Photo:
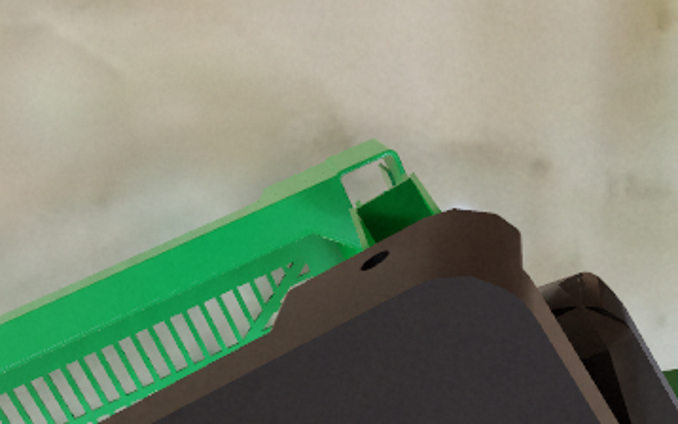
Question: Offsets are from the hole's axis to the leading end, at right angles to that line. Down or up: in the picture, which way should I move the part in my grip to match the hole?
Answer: up
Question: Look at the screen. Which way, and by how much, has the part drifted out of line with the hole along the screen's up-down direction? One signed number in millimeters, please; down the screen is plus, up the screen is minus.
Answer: +2.8 mm
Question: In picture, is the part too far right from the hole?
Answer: Yes
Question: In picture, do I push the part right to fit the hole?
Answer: No
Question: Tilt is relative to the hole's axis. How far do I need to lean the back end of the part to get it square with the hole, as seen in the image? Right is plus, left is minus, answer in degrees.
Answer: 4°
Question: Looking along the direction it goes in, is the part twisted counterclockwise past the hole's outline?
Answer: Yes.
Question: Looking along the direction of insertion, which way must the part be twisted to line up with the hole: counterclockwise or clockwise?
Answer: clockwise
